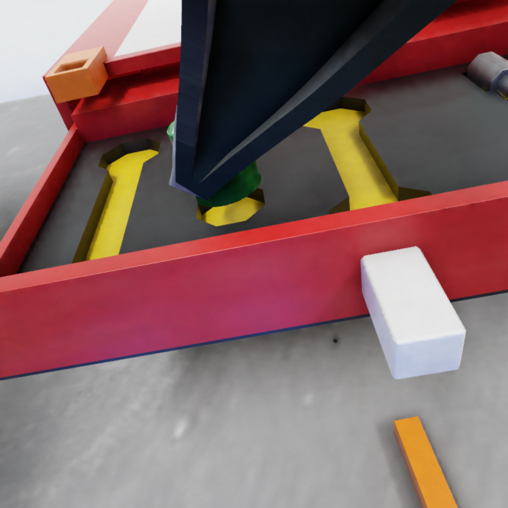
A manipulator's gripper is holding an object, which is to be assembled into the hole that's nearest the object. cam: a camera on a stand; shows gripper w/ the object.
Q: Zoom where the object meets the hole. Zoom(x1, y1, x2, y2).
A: zoom(160, 170, 300, 310)
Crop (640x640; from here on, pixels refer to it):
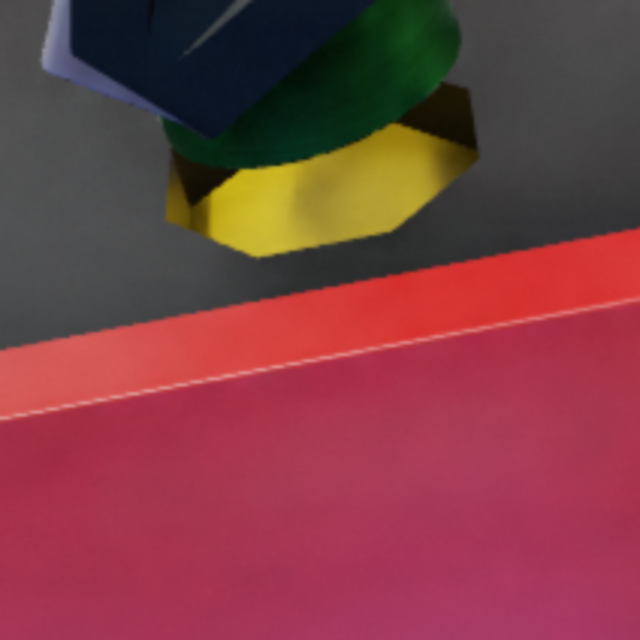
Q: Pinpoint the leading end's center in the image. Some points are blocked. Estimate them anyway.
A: (312, 81)
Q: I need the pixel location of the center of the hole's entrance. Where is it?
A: (320, 154)
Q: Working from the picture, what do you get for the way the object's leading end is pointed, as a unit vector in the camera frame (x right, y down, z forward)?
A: [0.29, 0.76, 0.58]
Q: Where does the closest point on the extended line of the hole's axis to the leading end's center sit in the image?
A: (286, 28)
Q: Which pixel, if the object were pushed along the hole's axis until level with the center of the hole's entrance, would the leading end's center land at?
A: (346, 210)
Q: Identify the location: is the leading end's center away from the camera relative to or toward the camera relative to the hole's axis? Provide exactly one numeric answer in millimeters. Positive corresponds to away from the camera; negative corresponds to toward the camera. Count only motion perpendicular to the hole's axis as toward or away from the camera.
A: -8.4
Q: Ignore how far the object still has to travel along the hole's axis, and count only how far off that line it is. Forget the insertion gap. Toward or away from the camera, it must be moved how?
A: Away from the camera
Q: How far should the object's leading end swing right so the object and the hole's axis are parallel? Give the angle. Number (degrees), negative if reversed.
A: -6
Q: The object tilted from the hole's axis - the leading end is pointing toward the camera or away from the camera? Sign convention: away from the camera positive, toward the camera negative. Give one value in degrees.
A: -3
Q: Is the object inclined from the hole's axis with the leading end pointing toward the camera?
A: yes
